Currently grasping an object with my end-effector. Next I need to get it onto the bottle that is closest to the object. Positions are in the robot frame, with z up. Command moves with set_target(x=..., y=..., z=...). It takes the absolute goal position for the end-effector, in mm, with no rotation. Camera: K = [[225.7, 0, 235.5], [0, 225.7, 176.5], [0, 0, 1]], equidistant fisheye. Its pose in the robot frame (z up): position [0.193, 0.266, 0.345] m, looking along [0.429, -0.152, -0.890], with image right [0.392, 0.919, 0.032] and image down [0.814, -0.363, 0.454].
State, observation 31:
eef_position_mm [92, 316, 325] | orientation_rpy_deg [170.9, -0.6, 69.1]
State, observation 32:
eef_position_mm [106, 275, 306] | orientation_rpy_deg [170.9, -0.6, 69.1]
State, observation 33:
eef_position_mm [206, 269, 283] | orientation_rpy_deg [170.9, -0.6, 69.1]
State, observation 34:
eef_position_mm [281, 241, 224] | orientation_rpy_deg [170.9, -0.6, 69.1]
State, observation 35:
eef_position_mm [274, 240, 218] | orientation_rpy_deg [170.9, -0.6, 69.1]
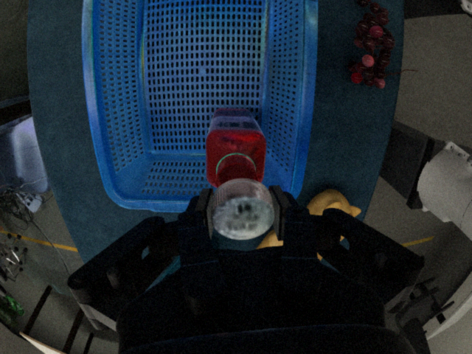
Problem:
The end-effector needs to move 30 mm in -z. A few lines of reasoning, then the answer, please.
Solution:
Now at [274, 240, 218]
Move by [0, 0, -30]
x: 274 + 0 = 274
y: 240 + 0 = 240
z: 218 - 30 = 188
Answer: set_target(x=274, y=240, z=188)
